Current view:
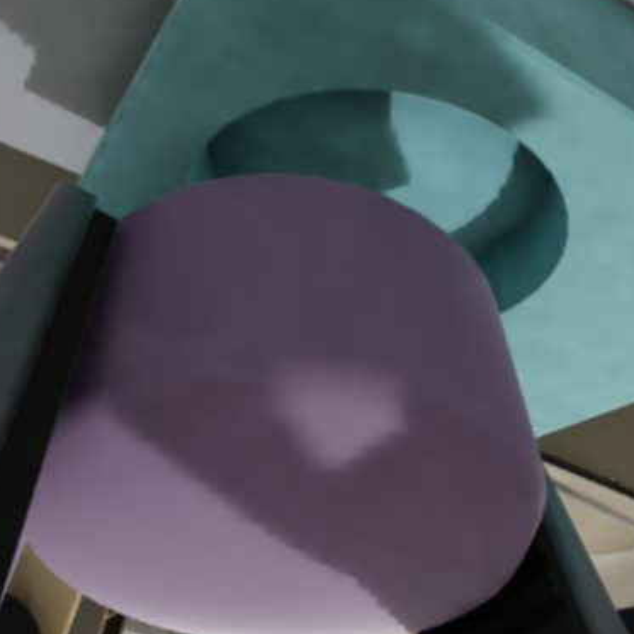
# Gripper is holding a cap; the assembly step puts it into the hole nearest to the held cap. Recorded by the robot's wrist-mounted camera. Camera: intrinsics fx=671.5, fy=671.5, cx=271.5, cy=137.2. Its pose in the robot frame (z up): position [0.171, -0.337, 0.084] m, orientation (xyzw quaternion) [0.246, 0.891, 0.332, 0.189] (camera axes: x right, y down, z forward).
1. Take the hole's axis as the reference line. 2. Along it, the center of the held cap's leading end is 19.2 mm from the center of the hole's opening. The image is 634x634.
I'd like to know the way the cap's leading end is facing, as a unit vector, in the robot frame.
[0.19, 0.06, -0.98]

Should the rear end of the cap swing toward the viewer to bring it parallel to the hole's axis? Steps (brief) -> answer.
If it were straight, the cap would be seen about 61° from end-on
It's seen about 51° from end-on
Its rear end leans 61 - 51 = 10° toward the viewer, so its leading end points away from the viewer
=> No

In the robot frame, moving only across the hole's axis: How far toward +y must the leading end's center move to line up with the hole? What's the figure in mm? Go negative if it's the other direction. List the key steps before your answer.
Move to the right ≈ 10.1 mm, along [-0.81, 0.59, 0.00]
Move away from the viewer ≈ 0.3 mm, along [0.59, 0.81, 0.00]
y: 10.1 × 0.59 + 0.3 × 0.81 = 6.2 mm
=> 6.2

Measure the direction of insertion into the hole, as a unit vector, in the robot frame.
[0.00, 0.00, -1.00]

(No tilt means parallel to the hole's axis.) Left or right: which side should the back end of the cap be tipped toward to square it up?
Left

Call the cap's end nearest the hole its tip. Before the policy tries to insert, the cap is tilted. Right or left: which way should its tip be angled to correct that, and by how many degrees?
Right, 7 degrees

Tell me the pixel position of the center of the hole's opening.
(366, 233)

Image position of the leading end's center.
(279, 333)

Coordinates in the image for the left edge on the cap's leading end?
(72, 318)

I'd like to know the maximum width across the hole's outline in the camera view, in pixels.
384 px

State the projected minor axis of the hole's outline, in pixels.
242 px

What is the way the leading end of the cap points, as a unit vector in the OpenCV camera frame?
[0.05, -0.57, 0.82]

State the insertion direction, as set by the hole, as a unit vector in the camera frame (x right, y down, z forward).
[0.17, -0.68, 0.71]

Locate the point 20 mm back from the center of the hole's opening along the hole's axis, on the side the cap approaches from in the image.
(354, 353)

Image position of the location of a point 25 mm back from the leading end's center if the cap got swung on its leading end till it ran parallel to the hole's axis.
(241, 541)

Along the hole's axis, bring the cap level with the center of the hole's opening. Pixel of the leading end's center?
(300, 222)
